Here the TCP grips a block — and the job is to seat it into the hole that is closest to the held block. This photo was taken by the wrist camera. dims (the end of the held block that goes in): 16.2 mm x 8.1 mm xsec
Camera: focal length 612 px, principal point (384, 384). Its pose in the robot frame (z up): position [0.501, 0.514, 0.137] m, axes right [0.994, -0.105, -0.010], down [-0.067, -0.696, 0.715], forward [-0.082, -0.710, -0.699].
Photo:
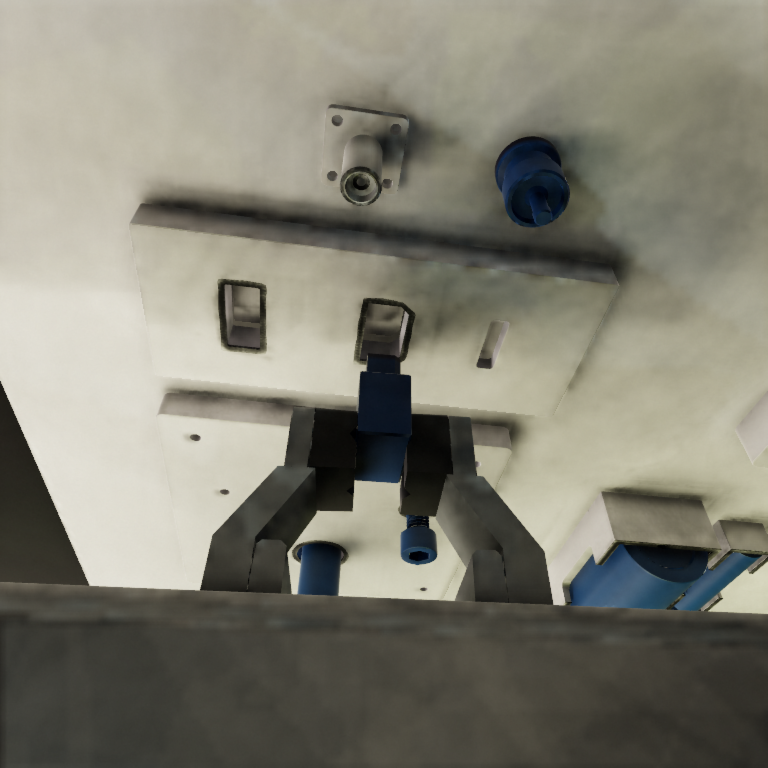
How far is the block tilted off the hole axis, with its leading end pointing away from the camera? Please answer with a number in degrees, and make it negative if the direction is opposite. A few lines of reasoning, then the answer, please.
If it were straight, the block would be seen about 45° from end-on
It's seen about 51° from end-on
Its tail end leans 51 - 45 = 6° further from the camera, so its leading end points nearer to the camera
=> -6
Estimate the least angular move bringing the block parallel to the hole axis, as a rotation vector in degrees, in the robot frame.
[-6, 1, 0]
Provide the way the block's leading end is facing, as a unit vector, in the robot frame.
[0.02, 0.10, -0.99]
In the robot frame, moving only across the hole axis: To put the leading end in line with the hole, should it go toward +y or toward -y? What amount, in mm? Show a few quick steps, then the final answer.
Move to the right ≈ 0.5 mm, along [0.99, -0.12, 0.00]
Move further from the camera ≈ -2.6 mm, along [-0.12, -0.99, 0.00]
y: 0.5 × -0.12 + -2.6 × -0.99 = 2.5 mm
=> 2.5 mm +y
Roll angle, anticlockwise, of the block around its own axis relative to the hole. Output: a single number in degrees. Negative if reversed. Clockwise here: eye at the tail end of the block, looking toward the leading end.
2
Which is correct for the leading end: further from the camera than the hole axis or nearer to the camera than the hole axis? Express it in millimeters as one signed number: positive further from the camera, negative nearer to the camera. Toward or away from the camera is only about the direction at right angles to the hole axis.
2.6
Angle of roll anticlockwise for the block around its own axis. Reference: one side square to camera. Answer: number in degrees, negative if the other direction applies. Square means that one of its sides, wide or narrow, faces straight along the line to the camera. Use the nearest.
-5
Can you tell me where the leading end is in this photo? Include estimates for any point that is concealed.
(381, 375)
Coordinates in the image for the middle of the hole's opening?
(384, 335)
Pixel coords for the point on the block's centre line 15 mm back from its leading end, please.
(379, 424)
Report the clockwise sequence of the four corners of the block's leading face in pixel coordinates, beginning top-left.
(367, 353), (401, 355), (393, 396), (362, 393)
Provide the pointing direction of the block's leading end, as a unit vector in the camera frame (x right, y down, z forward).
[0.02, -0.78, 0.62]
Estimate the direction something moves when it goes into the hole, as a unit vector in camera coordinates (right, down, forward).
[0.01, -0.71, 0.70]
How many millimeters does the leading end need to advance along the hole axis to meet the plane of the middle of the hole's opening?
12.3 mm
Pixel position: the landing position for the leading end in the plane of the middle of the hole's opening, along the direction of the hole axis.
(381, 342)
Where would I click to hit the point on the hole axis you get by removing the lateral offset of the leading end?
(383, 368)
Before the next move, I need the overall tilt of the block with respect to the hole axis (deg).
6
